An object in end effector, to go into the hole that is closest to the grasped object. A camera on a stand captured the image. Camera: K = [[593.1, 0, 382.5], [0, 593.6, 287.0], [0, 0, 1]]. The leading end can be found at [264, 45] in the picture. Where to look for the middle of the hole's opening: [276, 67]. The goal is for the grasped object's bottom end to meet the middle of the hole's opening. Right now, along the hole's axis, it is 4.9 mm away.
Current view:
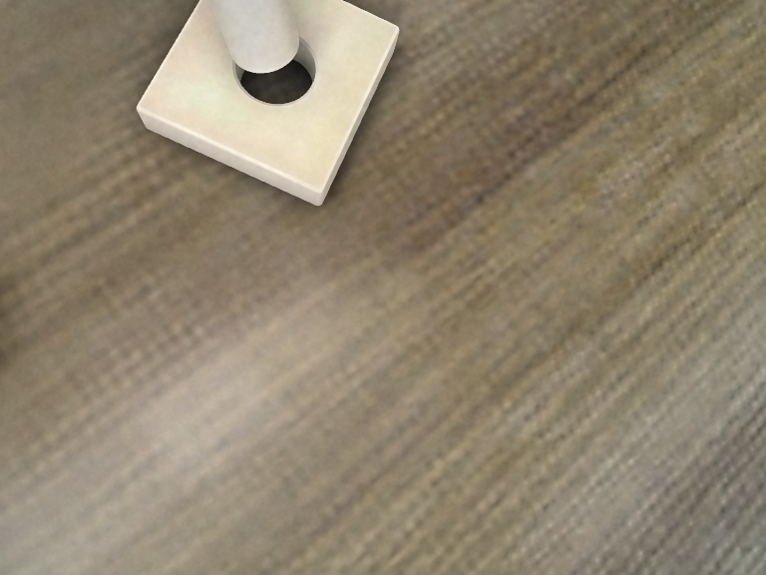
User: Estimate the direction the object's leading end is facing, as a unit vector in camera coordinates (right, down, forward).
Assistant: [0.05, 0.34, 0.94]

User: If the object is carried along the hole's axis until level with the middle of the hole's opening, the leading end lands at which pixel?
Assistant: [266, 58]

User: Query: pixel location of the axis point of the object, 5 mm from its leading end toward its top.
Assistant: [259, 27]

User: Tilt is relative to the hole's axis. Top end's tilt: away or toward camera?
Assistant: away

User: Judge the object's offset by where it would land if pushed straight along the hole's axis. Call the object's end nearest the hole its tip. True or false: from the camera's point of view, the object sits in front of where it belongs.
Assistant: False

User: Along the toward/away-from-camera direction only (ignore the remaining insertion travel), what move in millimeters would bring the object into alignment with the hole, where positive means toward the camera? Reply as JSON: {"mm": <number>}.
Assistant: {"mm": 2.0}

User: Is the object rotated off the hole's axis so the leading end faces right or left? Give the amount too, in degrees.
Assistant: right, 10°

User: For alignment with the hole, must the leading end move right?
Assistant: yes

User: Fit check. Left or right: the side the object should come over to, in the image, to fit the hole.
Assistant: Right
